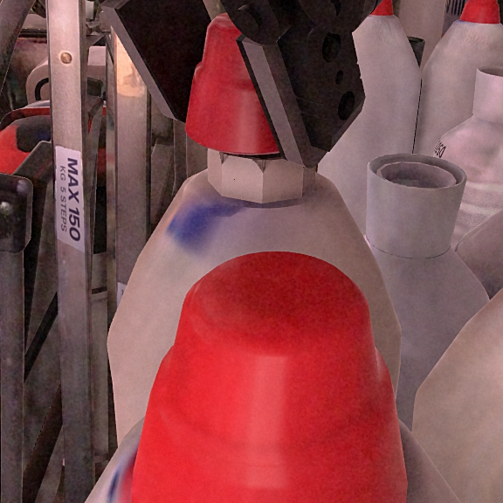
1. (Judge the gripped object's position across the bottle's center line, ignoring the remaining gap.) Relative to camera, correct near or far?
Far
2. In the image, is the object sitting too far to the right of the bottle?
No
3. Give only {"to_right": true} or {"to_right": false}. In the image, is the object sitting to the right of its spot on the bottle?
{"to_right": false}
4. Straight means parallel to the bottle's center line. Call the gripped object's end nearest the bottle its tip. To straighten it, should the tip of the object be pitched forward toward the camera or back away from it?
The tip should be pitched forward toward the camera.
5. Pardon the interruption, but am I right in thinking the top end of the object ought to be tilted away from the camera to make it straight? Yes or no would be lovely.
Yes
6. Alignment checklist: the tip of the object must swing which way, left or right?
left
